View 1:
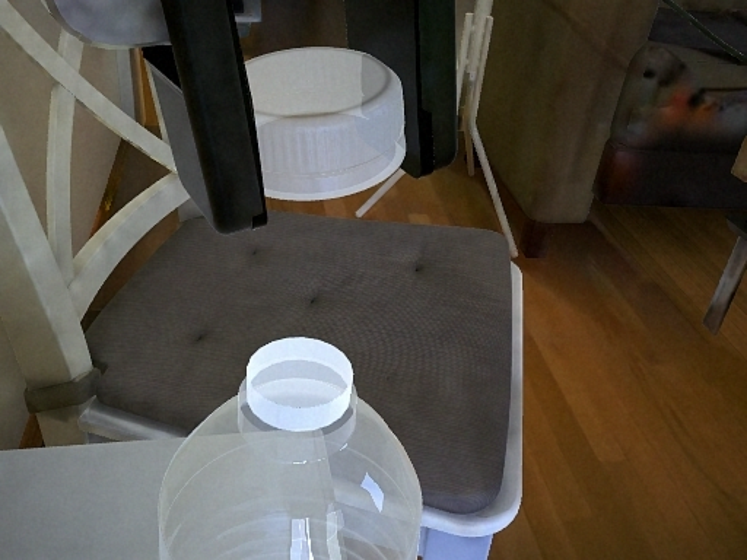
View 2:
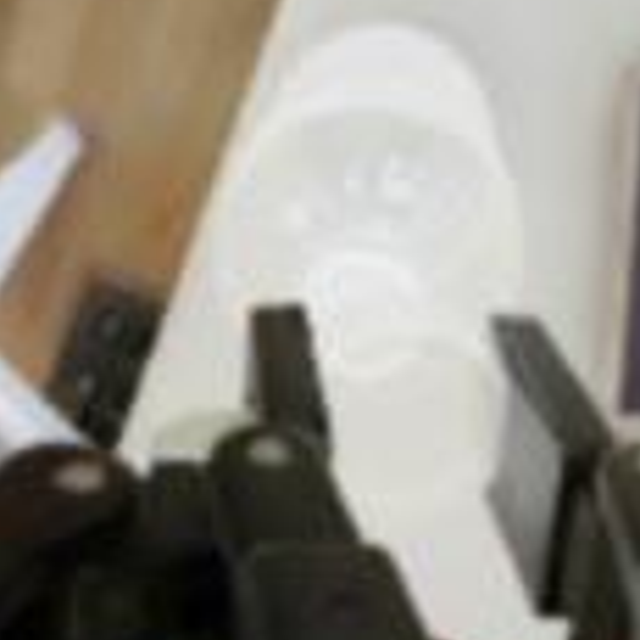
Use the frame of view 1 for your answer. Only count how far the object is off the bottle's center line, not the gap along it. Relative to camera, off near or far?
Near
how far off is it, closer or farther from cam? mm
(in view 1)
closer, 10.4 mm
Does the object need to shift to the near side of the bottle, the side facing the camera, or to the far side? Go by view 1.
far
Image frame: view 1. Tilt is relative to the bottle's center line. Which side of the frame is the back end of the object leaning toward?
Left
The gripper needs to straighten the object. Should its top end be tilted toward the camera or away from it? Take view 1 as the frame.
away
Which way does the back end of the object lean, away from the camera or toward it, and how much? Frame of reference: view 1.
Toward the camera, 5.4 degrees.
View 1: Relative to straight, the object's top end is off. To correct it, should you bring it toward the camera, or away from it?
away
